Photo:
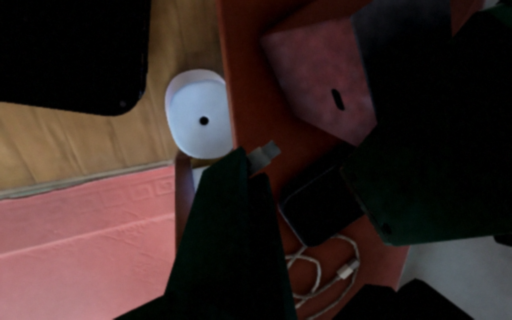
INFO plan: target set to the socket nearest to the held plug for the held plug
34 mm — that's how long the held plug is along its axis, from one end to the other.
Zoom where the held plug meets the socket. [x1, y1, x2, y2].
[230, 60, 370, 200]
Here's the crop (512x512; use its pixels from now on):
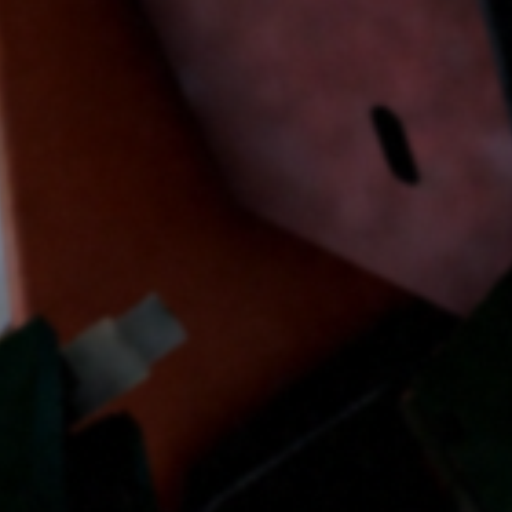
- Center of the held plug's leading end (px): (172, 315)
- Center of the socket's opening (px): (394, 146)
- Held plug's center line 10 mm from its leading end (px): (111, 357)
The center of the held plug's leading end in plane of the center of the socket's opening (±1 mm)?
No
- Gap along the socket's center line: 35.3 mm
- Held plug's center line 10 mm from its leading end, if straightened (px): (109, 357)
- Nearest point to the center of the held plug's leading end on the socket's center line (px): (169, 301)
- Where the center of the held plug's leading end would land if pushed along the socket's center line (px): (388, 165)
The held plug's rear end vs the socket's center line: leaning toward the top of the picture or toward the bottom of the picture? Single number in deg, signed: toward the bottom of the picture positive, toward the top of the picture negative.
+1
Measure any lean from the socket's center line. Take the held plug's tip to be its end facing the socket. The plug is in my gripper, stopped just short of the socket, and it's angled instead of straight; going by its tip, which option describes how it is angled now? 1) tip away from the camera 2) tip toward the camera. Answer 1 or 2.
2
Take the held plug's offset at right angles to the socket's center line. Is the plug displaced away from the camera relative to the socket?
Yes
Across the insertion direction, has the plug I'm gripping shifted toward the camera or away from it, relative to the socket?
It has shifted away from the camera.
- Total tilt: 13°
